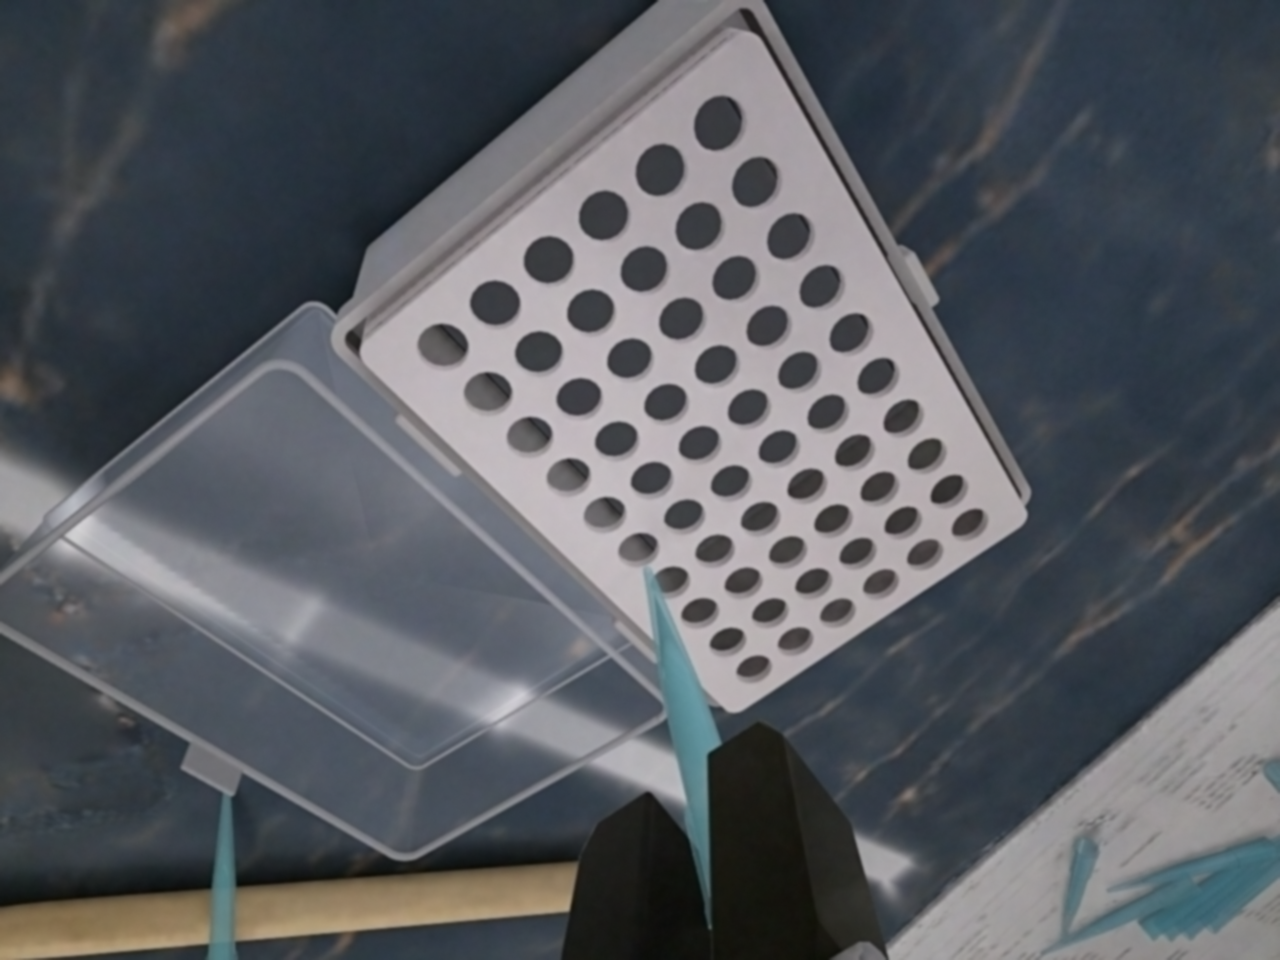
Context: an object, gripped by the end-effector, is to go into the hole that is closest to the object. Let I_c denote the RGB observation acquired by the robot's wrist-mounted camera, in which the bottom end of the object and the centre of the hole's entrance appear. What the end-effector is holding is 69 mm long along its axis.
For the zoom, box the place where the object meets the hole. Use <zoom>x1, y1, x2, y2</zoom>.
<zoom>540, 520, 720, 700</zoom>
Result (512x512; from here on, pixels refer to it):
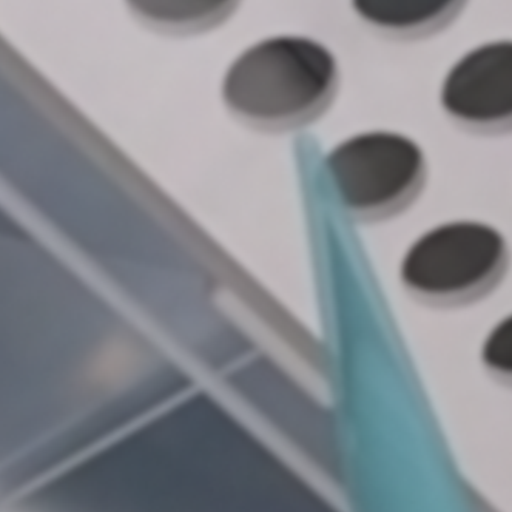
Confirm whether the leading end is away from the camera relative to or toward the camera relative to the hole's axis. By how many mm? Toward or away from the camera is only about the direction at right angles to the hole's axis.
Away, 1.8 mm
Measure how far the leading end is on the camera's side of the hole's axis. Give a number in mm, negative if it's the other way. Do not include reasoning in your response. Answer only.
-1.8
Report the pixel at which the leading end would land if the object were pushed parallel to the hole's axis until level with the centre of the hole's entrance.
(293, 106)
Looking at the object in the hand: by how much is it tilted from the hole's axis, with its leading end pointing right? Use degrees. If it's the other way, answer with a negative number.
1.5
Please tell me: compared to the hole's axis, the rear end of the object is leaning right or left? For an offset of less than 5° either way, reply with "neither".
neither
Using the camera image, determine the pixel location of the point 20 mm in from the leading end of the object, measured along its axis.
(364, 346)
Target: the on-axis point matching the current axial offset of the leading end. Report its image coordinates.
(293, 120)
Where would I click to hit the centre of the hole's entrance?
(281, 86)
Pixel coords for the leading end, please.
(304, 140)
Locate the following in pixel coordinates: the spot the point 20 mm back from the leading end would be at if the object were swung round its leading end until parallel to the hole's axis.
(373, 345)
